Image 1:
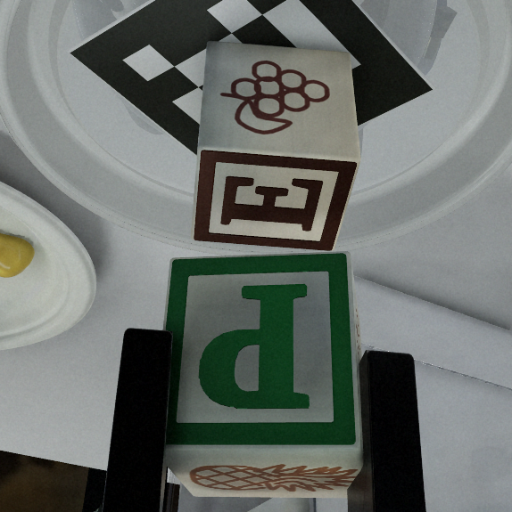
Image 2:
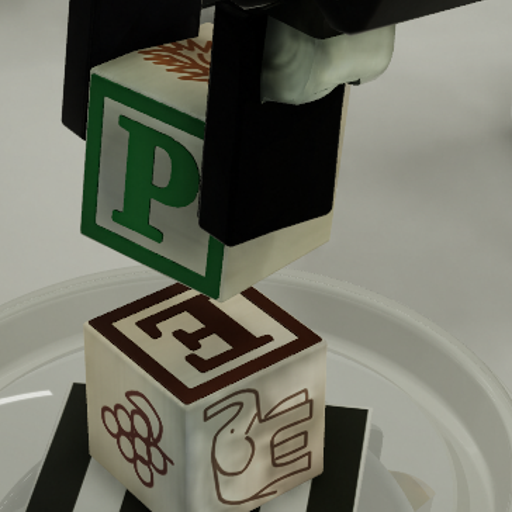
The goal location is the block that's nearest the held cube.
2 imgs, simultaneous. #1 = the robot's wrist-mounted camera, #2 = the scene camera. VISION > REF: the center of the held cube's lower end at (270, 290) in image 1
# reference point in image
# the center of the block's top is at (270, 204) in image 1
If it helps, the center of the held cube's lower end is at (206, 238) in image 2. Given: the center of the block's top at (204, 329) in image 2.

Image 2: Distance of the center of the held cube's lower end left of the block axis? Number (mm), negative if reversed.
-0.3
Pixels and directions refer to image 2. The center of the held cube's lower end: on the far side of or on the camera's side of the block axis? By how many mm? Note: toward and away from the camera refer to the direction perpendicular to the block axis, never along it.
0.3 mm to the far side
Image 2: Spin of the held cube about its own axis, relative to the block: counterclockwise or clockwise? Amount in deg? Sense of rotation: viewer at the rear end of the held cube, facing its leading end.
14° counterclockwise
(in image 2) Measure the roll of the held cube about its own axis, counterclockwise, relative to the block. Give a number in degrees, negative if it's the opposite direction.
14
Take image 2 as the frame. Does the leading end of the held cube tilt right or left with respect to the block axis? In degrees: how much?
5° left
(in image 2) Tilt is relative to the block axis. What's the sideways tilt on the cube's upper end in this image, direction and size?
Right, 5°
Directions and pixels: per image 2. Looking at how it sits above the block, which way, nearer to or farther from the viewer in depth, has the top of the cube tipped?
Away from the viewer
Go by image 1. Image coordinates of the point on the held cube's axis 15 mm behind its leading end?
(269, 378)
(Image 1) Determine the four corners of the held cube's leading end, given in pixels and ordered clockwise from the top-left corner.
(168, 255), (350, 248), (360, 322), (204, 325)
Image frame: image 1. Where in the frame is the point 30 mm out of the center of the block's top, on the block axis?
(270, 354)
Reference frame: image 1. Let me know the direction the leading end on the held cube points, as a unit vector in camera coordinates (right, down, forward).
[0.05, -0.76, 0.64]
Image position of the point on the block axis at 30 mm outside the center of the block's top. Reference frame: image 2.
(203, 177)
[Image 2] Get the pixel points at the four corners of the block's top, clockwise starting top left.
(80, 320), (222, 259), (330, 339), (185, 408)
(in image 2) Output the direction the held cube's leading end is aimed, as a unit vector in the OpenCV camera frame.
[-0.13, 0.88, 0.45]
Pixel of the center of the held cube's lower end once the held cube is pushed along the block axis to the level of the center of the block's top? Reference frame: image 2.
(206, 328)
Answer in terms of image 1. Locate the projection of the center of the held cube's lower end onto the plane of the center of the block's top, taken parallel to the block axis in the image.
(270, 206)
